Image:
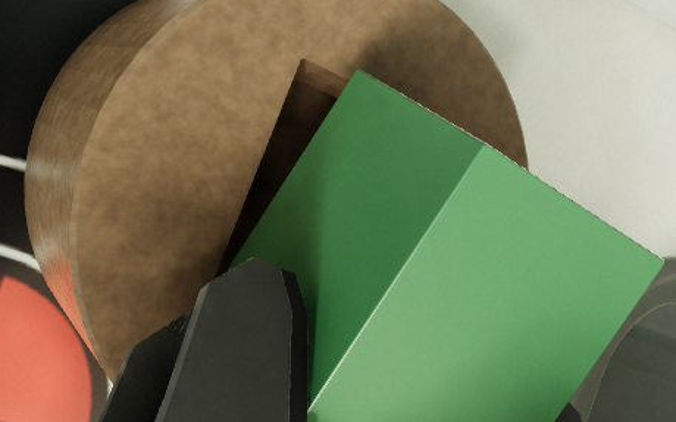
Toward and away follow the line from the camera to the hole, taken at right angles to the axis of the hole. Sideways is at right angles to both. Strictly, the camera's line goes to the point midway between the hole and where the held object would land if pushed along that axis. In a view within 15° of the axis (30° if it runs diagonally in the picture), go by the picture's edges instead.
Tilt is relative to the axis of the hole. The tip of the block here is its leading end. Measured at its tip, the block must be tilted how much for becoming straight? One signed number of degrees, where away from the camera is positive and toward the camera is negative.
-6°

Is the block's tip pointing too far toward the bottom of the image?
No

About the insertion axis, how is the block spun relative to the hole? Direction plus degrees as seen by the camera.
CW 7°

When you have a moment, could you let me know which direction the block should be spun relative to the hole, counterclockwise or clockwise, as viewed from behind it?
Counterclockwise

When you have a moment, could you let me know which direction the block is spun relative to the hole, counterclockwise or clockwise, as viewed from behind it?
Clockwise
